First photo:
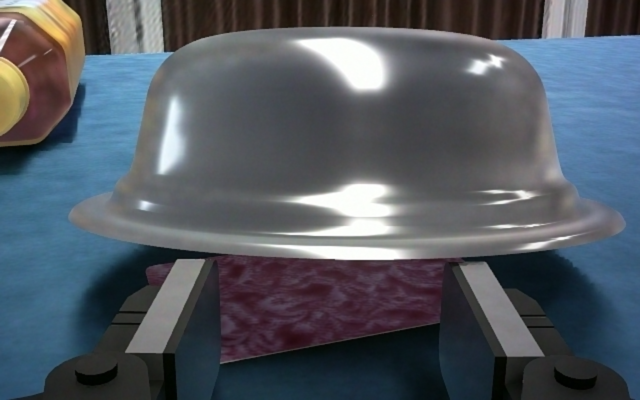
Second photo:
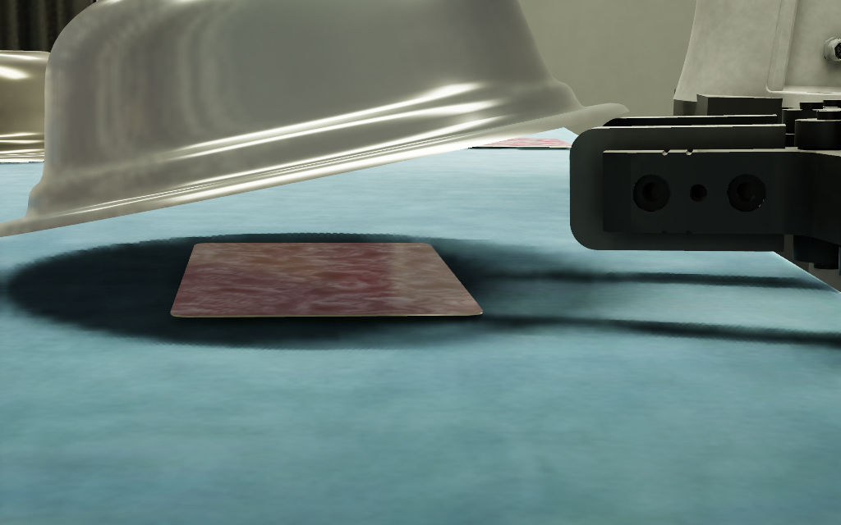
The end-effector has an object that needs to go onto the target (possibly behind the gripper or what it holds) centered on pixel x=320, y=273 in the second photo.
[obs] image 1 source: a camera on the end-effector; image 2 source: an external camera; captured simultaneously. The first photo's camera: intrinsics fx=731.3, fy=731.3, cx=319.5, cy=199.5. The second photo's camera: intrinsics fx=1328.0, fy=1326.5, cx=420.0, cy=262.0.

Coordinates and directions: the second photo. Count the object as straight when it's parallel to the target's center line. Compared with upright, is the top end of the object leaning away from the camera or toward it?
away
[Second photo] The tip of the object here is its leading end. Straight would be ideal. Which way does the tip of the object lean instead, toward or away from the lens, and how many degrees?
Toward the lens, 4.5°
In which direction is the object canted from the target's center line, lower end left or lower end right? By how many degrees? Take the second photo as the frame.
11.6° right
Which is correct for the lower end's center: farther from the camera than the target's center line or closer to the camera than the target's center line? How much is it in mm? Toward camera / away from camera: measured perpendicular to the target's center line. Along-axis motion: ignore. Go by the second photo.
7 mm farther
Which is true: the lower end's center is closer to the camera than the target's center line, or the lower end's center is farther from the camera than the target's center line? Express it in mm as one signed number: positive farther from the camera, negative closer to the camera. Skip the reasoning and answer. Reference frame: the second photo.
7
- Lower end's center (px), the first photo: (343, 206)
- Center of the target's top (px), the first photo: (322, 284)
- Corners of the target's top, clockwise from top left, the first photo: (142, 266), (421, 227), (525, 306), (173, 371)
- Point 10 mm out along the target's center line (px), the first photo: (322, 250)
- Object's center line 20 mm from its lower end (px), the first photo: (344, 130)
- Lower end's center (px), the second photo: (310, 172)
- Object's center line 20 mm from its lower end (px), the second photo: (291, 79)
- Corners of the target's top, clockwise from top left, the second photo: (193, 242), (430, 242), (488, 313), (166, 315)
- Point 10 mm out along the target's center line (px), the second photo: (320, 226)
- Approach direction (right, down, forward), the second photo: [-0.02, 0.99, 0.16]
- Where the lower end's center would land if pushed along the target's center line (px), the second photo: (310, 267)
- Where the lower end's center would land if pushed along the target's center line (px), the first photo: (343, 278)
